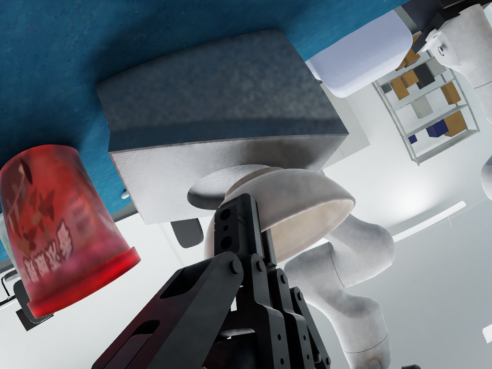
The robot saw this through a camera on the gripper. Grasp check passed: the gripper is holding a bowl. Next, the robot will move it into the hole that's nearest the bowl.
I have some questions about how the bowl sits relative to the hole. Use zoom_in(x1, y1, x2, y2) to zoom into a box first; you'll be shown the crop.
zoom_in(130, 70, 360, 300)
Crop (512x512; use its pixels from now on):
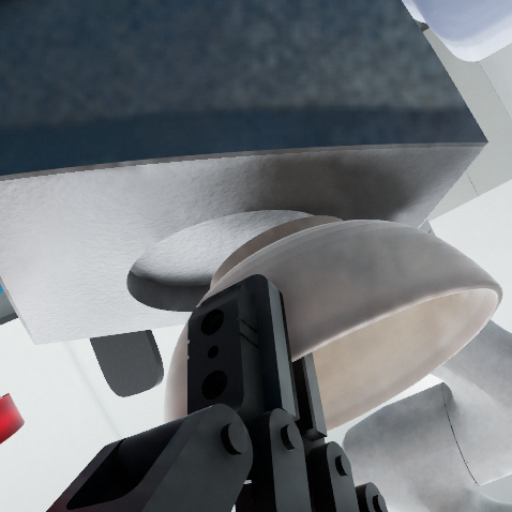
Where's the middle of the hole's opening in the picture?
(231,268)
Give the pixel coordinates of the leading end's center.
(281,265)
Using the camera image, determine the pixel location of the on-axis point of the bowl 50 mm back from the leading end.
(342,385)
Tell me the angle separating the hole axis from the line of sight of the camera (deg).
65°
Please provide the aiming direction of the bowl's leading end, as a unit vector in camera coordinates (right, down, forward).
[-0.38, -0.78, 0.50]
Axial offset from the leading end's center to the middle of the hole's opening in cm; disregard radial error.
0.70 cm
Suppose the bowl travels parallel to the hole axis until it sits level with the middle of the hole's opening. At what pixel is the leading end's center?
(276,249)
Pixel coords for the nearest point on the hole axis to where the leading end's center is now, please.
(235,284)
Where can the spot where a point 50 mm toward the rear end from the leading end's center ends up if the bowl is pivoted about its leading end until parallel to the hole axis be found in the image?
(320,396)
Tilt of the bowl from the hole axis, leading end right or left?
Left
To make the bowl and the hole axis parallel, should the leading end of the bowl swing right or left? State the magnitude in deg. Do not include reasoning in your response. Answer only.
Right, 9°
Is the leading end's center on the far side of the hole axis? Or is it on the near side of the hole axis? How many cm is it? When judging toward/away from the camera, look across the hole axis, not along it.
Near side, 0.54 cm
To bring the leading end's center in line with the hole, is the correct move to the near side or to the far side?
Far side
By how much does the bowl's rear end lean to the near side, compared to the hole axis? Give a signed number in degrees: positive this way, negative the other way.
+5
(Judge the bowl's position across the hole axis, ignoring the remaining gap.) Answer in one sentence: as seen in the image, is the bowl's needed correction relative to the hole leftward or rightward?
Its needed correction is leftward.
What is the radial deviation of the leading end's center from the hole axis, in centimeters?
1.92 cm
